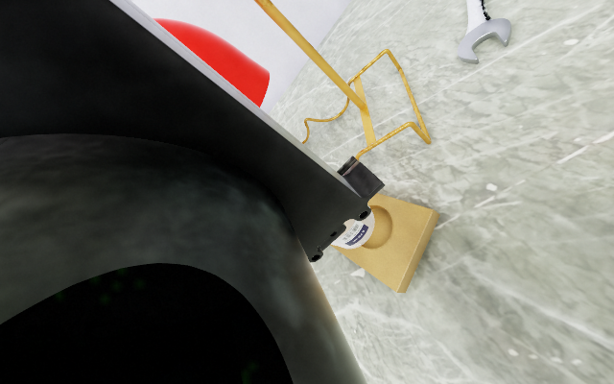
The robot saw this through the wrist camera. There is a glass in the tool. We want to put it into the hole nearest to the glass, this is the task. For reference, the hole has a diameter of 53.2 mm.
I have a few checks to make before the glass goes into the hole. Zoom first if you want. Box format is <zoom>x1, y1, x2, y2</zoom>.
<zoom>300, 160, 430, 290</zoom>
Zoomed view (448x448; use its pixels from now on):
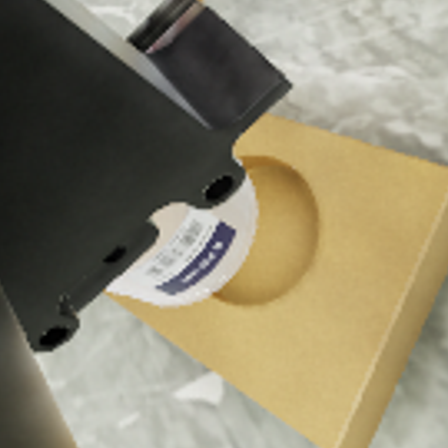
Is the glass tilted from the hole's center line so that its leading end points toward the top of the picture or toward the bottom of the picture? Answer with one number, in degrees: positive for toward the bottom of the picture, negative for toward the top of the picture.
8
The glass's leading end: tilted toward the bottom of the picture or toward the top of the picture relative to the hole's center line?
Down
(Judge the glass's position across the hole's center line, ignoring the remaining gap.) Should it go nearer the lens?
No
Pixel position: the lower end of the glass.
[180, 224]
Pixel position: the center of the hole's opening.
[245, 228]
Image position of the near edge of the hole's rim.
[314, 255]
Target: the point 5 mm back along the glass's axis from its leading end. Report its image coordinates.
[171, 218]
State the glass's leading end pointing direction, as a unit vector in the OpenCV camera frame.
[0.68, 0.45, 0.58]
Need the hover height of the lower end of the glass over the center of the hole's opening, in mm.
48 mm
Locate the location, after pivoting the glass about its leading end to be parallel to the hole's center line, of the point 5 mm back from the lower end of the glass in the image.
[170, 220]
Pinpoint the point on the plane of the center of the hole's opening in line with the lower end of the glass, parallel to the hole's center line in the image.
[266, 256]
